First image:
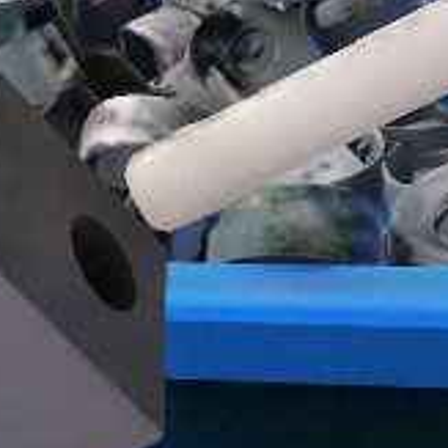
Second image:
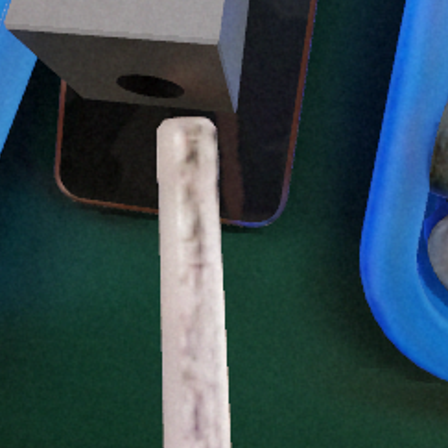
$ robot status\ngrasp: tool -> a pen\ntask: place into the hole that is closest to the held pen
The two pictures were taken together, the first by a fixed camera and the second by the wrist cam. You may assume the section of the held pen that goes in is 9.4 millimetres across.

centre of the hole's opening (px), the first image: (104, 263)
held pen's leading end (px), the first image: (140, 199)
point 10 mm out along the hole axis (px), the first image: (183, 219)
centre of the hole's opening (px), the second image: (150, 86)
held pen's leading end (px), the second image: (186, 119)
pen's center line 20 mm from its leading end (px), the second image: (190, 262)
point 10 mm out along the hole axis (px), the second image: (138, 149)
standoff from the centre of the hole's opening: 5 mm
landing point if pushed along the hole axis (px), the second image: (190, 89)
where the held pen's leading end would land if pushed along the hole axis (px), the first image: (104, 219)
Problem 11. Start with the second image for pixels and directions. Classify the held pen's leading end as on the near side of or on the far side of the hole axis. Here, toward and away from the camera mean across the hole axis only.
near side
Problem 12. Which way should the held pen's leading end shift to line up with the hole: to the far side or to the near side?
far side
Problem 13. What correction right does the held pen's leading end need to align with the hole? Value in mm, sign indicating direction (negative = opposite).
-6
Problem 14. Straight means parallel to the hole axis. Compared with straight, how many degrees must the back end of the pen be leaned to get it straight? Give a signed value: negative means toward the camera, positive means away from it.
-6°
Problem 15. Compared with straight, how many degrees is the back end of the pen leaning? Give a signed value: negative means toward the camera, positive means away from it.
+6°
